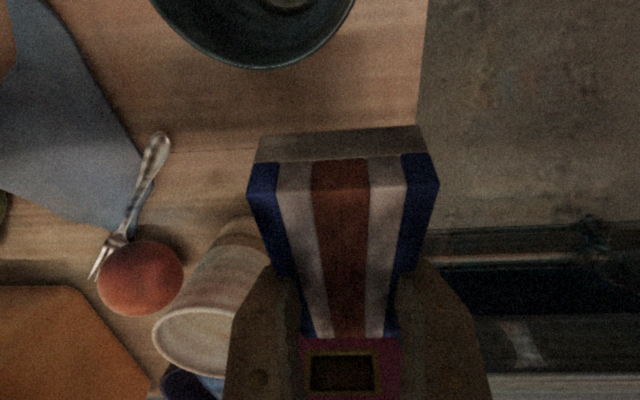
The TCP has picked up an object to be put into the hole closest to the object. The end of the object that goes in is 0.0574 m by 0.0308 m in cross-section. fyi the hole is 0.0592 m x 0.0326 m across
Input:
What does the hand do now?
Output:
Move the object 11 mm left and 1 mm down in the image. Then slide it straight in.
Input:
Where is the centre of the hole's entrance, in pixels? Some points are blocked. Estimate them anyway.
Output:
(341, 370)
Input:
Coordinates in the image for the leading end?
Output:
(348, 313)
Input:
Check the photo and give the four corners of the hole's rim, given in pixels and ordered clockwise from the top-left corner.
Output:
(311, 352), (371, 351), (375, 391), (309, 391)
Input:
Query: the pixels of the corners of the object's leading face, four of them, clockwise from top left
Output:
(304, 291), (391, 288), (398, 338), (302, 339)
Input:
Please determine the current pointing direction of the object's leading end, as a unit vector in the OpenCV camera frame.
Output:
[0.09, 0.68, 0.73]
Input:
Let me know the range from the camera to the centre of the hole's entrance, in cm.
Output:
32.6 cm
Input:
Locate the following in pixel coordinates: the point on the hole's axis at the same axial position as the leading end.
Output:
(331, 316)
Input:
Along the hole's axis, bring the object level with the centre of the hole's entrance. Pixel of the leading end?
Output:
(352, 368)
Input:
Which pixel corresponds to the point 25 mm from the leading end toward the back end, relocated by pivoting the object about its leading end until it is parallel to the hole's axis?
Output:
(347, 295)
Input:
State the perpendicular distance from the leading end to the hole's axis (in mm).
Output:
11
